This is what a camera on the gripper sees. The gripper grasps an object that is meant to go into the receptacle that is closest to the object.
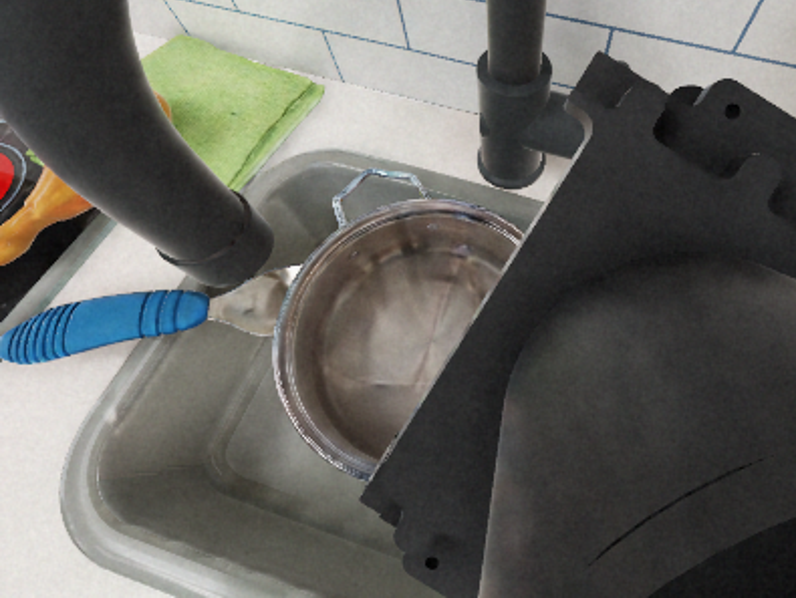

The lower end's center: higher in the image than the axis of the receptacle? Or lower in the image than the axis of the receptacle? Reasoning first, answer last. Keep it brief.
Lower end at (432, 342), receptacle at (436, 365)
Gap along the axis ≈ 3.6 mm
Pushed straight in, it lands at (433, 345)
Its miss has a component of 20.1 px up in the image
Scale that way ≈ 2.49 px/mm
Offset = 20.1 / 2.49 = 8.1 mm
Answer: higher
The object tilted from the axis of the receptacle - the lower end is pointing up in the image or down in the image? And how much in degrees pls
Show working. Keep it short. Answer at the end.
Lower end at (432, 342)
30 mm back along its center line: (427, 320)
If it were straight, that would be at (420, 321)
The difference has a component of 1.4 px up in the image
At about 2.8 px/mm, that's 1.4 / 2.8 = 0.5 mm
Its top leans asin(0.5 / 30) = 1° that way, so its lower end points down in the image
Answer: down, 1 deg
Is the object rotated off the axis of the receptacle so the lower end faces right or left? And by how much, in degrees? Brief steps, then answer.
Lower end at (432, 342)
30 mm back along its center line: (427, 320)
If it were straight, that would be at (420, 321)
The difference has a component of 6.7 px right
At about 2.84 px/mm, that's 6.7 / 2.84 = 2.4 mm
Its top leans asin(2.4 / 30) = 5° that way, so its lower end points left
Answer: left, 5 deg
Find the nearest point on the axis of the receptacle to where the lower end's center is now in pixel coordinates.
(435, 363)
